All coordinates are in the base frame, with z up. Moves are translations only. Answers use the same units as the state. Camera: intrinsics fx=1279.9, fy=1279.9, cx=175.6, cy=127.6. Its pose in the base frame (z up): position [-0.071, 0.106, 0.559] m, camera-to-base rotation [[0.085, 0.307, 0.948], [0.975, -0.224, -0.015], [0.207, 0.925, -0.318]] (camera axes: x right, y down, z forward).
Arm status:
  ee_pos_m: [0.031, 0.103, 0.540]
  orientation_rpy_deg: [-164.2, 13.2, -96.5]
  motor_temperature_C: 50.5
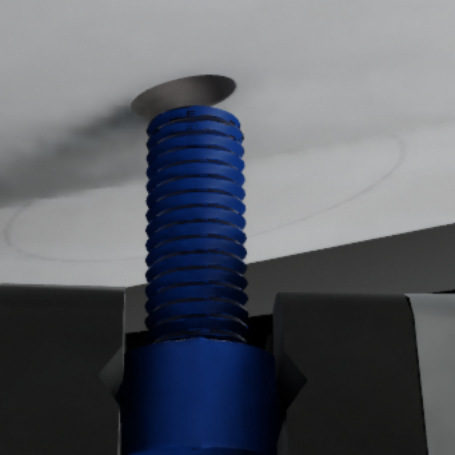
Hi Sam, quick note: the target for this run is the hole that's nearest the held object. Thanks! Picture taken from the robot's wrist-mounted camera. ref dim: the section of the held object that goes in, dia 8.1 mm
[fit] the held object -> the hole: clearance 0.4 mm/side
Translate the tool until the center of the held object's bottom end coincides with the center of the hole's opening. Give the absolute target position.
[0.031, 0.103, 0.537]
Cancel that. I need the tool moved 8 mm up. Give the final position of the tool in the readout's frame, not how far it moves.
[0.031, 0.103, 0.548]
